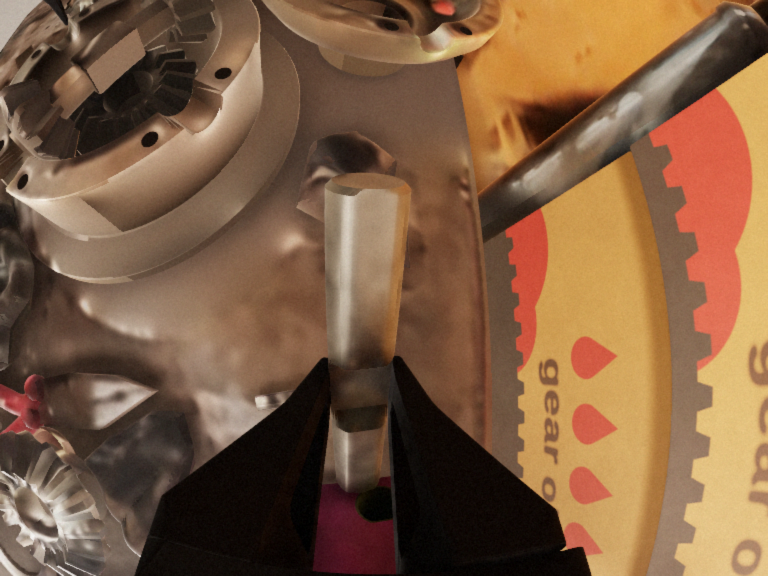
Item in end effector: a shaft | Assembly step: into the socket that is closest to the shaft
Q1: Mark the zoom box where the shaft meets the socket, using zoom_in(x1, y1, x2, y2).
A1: zoom_in(220, 310, 450, 540)
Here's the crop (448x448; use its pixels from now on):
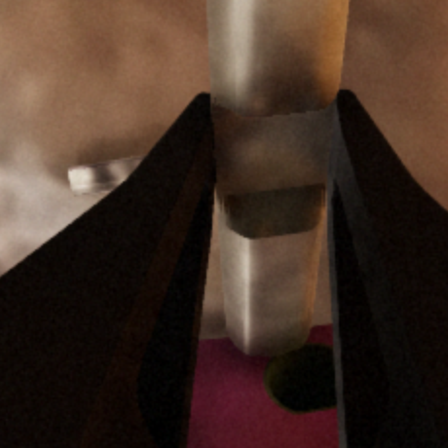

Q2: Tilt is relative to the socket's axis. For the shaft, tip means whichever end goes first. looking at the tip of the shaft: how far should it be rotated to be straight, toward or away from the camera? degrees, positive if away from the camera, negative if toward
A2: -12.0°

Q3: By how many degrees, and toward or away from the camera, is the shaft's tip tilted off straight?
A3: 12.0 degrees, away from the camera.

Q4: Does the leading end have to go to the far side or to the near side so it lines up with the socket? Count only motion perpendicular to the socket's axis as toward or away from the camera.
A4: Near side

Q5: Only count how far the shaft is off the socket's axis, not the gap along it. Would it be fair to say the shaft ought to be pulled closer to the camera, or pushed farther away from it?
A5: pulled

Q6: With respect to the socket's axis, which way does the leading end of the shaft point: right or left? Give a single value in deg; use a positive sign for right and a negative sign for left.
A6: -0.5
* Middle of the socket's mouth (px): (312, 378)
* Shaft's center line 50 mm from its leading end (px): (271, 199)
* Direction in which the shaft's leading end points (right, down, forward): [-0.07, 0.86, 0.51]
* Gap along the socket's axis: 4 mm
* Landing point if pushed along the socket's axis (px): (268, 334)
